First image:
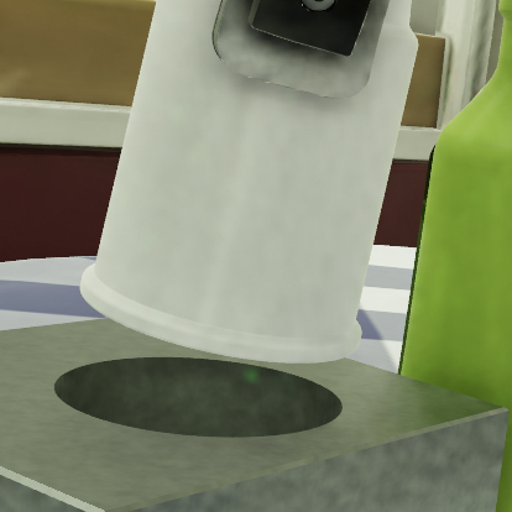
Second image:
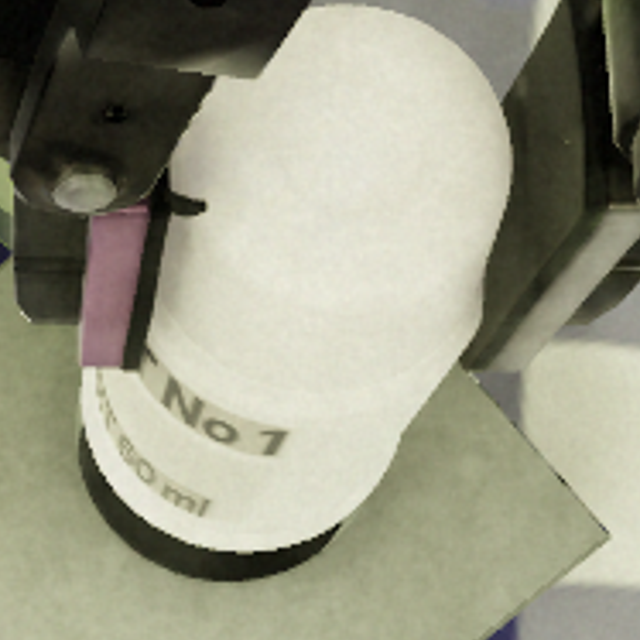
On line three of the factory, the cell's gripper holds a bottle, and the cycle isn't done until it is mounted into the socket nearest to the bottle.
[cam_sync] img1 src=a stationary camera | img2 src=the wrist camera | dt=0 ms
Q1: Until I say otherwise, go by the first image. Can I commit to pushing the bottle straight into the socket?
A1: Not yet. Swing the bottle's back end 7° left and 3° away from the camera, pivoting on its leading end. Shift the bottle 2.0 mm left. Then slide it straight in.
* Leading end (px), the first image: x=222, y=315
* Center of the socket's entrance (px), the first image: x=202, y=393
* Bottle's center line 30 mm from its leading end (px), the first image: x=264, y=135
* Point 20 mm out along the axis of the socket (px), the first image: x=214, y=273
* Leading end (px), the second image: x=240, y=396
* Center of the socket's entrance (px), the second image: x=228, y=430
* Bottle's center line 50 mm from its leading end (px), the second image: x=310, y=238
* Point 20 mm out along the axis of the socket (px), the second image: x=240, y=400
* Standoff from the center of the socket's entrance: 13.4 mm
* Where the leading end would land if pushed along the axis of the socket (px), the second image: x=232, y=417
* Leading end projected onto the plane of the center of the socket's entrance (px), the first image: x=214, y=395
